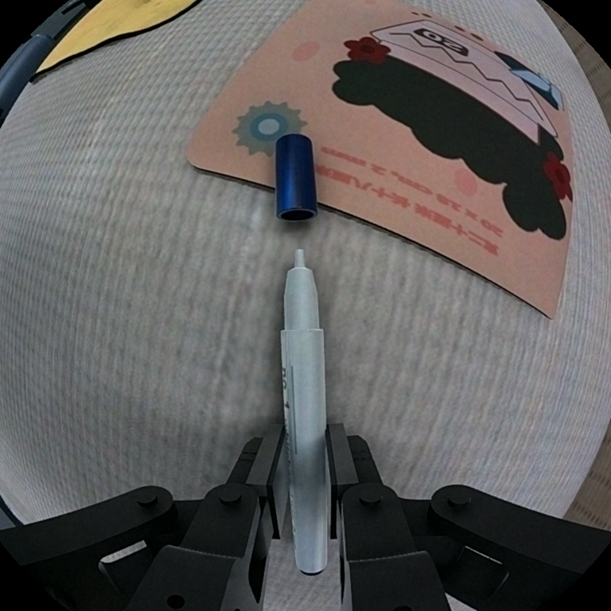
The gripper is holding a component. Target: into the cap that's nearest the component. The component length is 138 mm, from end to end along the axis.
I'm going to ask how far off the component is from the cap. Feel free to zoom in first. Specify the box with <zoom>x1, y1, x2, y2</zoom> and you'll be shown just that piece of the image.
<zoom>230, 190, 410, 370</zoom>
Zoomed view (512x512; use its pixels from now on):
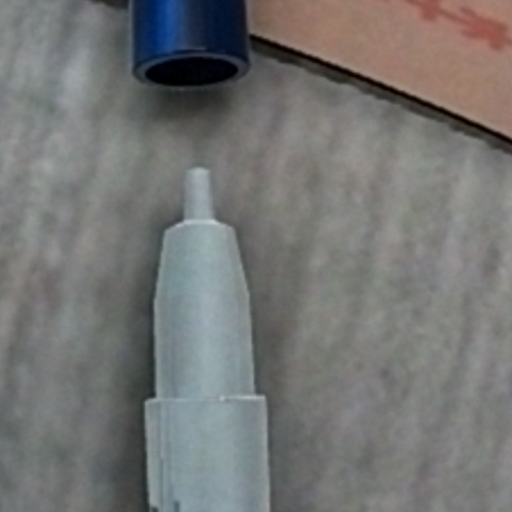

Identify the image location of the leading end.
(197, 171)

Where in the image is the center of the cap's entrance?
(191, 72)

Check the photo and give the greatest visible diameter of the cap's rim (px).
93 px

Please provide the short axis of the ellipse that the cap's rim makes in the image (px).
30 px

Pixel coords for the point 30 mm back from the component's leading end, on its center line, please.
(206, 430)

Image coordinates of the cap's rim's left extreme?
(144, 75)

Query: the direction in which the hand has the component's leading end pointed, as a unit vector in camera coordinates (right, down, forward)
[-0.04, -1.00, 0.07]

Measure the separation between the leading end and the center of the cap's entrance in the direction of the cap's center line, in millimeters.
13.1 mm

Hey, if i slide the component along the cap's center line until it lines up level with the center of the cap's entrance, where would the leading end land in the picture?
(192, 66)

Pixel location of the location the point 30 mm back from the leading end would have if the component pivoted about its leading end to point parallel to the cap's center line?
(211, 427)

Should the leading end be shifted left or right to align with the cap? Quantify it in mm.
Left, 0.1 mm

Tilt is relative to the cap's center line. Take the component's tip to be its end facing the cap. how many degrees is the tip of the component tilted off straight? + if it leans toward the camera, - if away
-5°
